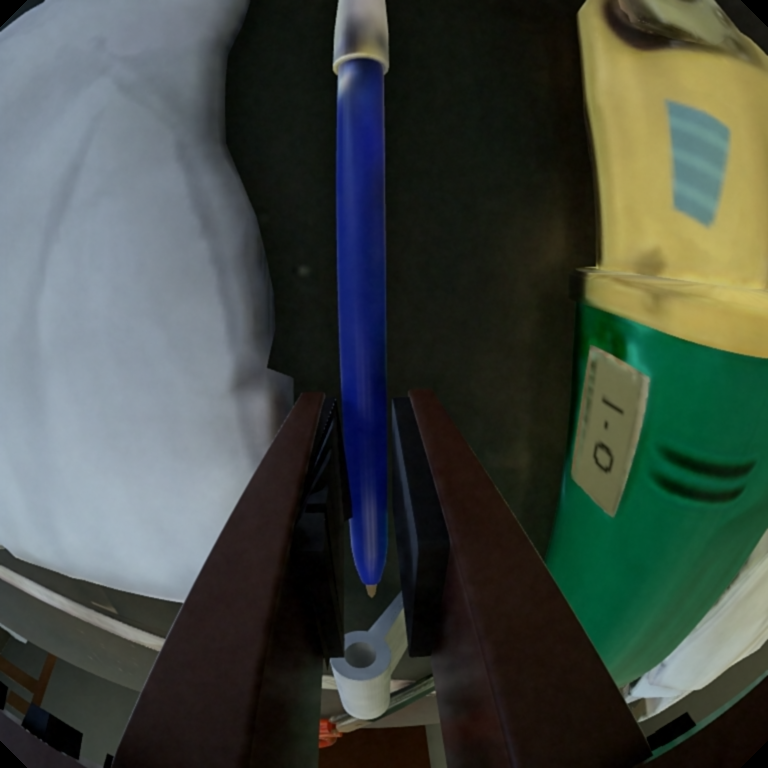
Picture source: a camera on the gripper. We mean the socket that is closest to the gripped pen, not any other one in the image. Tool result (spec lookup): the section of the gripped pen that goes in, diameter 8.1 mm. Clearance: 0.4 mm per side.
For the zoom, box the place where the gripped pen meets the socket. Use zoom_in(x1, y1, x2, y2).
zoom_in(260, 540, 450, 730)
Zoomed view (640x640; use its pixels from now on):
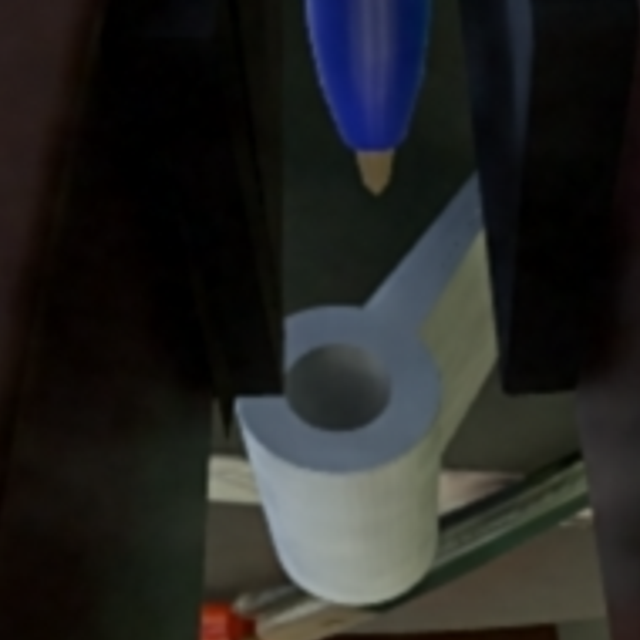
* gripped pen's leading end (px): (376, 195)
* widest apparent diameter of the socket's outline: 108 px
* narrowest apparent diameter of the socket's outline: 87 px
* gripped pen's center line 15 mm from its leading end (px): (370, 64)
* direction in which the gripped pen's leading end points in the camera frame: [0.01, 0.96, 0.30]
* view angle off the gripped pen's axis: 38.9 degrees
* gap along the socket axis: 17.4 mm
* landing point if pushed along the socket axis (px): (381, 303)
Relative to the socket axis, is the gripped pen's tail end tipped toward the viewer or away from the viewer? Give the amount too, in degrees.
away, 3.5 degrees
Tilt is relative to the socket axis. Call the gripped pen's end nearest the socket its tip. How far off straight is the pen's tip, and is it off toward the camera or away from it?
3.5°, toward the camera
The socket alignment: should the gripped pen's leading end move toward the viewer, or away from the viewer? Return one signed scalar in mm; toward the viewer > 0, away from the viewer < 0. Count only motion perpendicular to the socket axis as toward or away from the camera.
8.4
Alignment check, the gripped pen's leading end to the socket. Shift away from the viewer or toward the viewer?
toward
